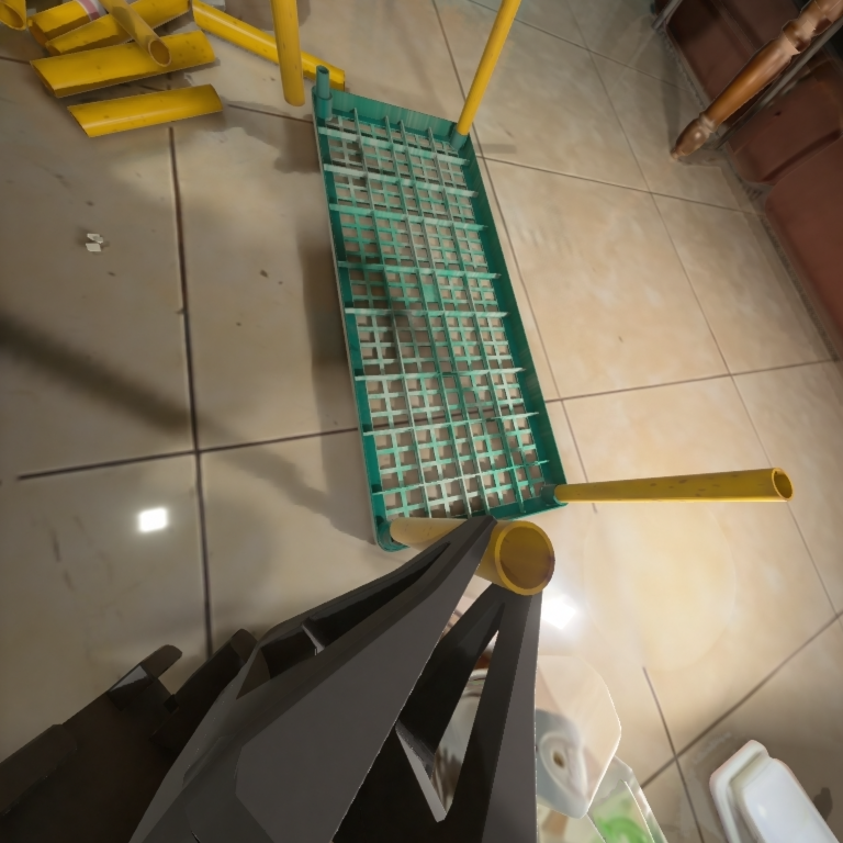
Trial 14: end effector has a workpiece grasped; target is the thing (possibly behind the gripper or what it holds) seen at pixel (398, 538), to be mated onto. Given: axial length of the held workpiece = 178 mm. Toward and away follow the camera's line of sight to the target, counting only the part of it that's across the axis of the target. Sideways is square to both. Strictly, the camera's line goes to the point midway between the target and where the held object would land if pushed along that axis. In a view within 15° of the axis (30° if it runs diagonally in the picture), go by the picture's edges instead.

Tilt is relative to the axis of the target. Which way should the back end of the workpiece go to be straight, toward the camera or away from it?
Away from the camera, by 4°.
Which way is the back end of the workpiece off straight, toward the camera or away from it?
Toward the camera, by 4°.
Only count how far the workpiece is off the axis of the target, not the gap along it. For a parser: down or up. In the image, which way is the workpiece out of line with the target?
up
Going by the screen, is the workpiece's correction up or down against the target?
The correction is down on the screen.
